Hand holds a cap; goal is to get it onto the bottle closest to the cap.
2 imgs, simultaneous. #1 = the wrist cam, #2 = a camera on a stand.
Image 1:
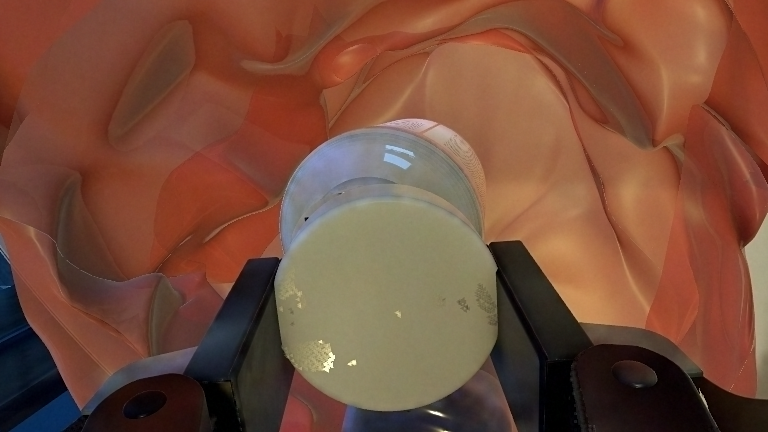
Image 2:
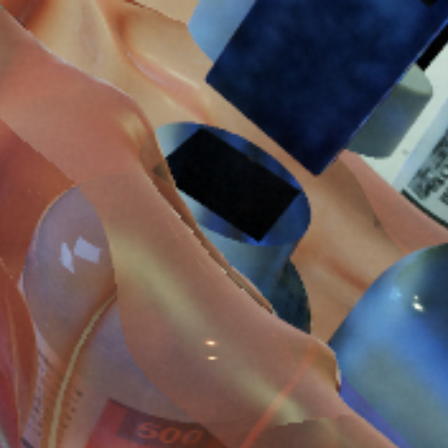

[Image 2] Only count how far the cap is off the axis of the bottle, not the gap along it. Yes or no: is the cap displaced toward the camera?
No
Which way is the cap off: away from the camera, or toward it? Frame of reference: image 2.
away
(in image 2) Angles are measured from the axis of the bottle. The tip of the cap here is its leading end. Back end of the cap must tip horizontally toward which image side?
Left
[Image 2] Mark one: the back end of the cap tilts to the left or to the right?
right
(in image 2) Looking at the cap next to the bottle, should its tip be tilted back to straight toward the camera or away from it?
Its tip should be tilted back away from the camera.
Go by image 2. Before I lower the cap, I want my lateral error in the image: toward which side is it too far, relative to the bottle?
The right.
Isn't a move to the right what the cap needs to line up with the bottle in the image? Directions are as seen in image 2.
No
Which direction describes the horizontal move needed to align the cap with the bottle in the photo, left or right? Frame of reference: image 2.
Left
